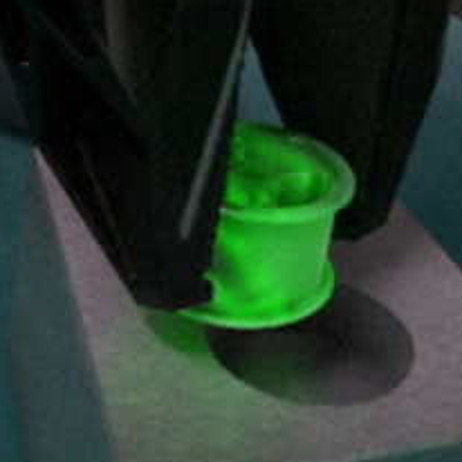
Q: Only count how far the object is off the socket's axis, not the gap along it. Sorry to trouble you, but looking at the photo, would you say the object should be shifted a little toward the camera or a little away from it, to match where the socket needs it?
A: toward

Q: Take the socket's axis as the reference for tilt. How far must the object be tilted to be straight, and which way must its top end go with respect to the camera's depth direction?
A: 2 degrees, top end away from the camera

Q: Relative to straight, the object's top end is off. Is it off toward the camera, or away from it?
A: toward

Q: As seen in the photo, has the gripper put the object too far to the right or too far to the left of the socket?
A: It has put it too far to the left.

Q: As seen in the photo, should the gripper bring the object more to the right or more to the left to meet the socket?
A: It should bring it more to the right.
